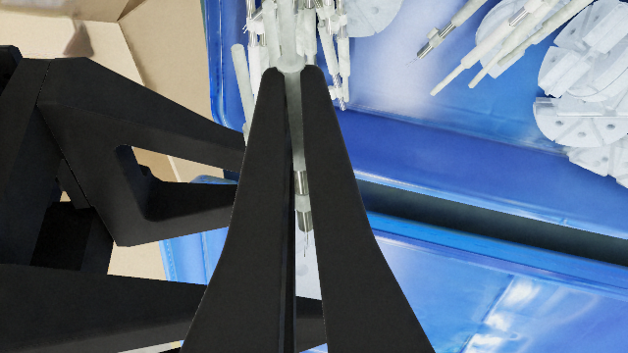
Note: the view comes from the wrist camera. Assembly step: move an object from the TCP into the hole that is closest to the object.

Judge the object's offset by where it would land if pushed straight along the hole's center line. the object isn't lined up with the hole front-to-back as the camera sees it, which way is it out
forward, toward the camera
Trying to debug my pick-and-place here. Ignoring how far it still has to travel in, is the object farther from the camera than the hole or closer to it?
Closer
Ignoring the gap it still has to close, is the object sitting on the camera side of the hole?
Yes
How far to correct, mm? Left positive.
2 mm
